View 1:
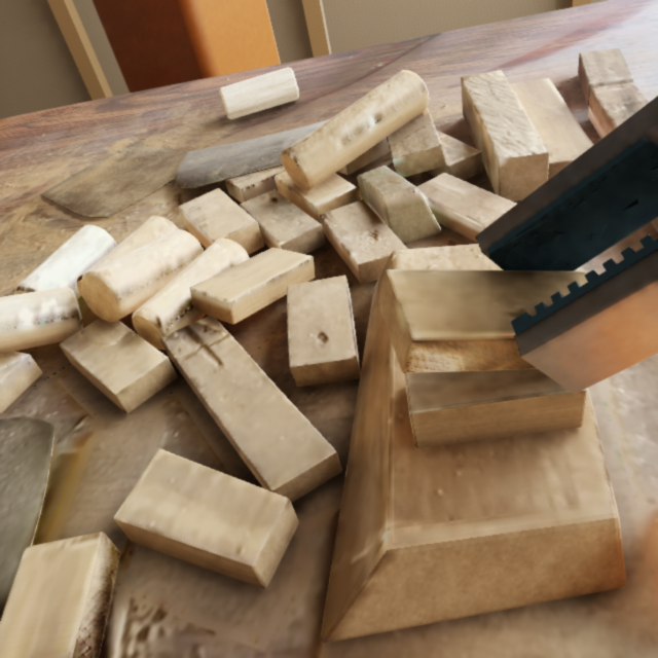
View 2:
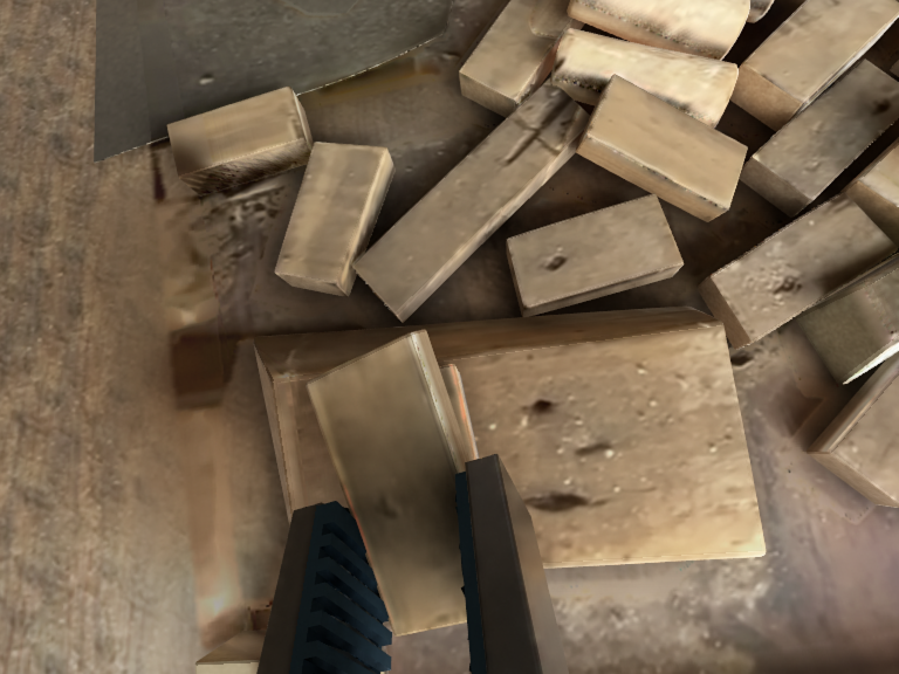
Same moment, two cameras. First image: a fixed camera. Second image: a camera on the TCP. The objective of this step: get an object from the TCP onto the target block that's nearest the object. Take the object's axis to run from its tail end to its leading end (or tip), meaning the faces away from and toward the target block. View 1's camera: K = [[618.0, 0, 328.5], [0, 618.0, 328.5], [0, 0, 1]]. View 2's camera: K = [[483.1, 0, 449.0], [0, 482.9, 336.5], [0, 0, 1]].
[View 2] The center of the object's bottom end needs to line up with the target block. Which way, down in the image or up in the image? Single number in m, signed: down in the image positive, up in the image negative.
0.000
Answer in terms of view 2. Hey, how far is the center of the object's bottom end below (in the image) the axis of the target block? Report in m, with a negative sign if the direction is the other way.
0.000
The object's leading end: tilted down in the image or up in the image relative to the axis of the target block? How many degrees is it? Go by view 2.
Up, 18°
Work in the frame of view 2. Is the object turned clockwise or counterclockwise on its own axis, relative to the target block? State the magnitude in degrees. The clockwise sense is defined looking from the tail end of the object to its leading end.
Counterclockwise, 4°
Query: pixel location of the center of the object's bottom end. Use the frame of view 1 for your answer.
[487, 336]
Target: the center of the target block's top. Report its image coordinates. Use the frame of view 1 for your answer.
[487, 367]
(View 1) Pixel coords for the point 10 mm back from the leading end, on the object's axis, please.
[499, 309]
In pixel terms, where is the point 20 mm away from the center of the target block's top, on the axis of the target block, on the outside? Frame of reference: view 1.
[485, 309]
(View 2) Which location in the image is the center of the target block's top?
[423, 464]
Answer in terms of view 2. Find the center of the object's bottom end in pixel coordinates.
[417, 467]
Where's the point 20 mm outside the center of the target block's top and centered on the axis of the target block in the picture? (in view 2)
[405, 467]
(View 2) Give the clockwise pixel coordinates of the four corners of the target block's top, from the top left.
[355, 383], [454, 359], [498, 556], [388, 579]
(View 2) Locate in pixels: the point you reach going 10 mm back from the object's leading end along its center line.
[404, 485]
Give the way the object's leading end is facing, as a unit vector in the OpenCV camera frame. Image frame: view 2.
[0.17, -0.07, 0.98]
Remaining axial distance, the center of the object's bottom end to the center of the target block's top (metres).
0.011 m
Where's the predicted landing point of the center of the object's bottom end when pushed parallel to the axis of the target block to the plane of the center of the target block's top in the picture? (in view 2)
[425, 466]
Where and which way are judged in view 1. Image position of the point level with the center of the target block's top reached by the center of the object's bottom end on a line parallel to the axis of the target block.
[488, 365]
